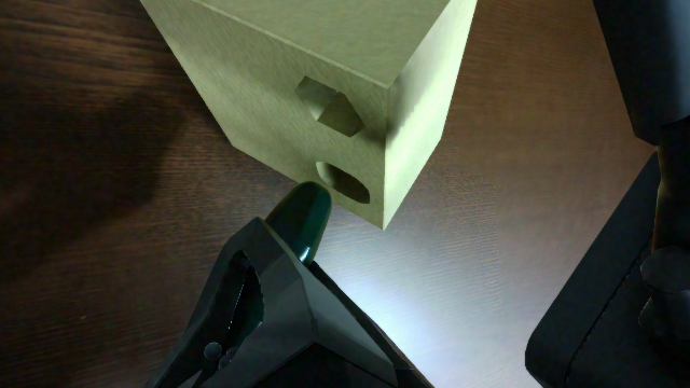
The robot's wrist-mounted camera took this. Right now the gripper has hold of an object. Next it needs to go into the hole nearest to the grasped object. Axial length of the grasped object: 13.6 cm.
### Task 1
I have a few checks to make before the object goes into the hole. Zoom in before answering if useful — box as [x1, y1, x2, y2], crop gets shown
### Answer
[150, 68, 470, 388]
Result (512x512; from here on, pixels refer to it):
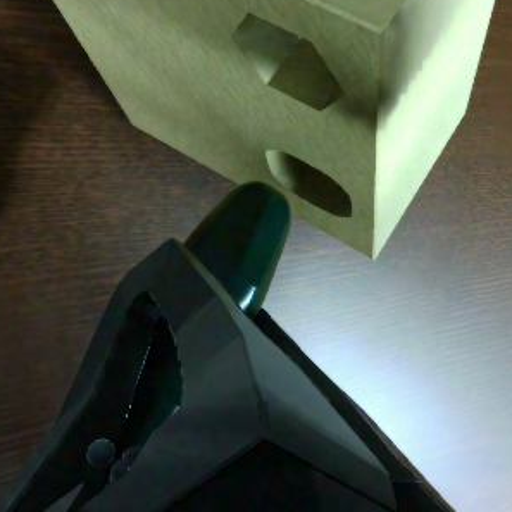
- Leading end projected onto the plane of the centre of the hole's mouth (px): (278, 178)
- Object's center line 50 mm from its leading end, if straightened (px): (129, 391)
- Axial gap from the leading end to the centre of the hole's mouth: 3 mm
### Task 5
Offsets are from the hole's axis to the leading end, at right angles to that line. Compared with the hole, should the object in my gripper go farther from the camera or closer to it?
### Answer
It should go closer to the camera.
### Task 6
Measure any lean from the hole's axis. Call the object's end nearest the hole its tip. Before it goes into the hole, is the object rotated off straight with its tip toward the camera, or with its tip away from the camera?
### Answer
It's rotated with its tip away from the camera.
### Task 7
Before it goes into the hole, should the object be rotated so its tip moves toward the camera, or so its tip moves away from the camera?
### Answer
It should be rotated so its tip moves toward the camera.
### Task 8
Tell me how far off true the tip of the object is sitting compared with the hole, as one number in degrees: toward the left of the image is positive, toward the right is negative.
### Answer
5°
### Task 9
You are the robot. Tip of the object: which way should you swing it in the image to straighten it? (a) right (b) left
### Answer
a
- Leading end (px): (271, 188)
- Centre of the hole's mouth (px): (309, 184)
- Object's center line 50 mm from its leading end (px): (149, 403)
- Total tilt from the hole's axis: 7°
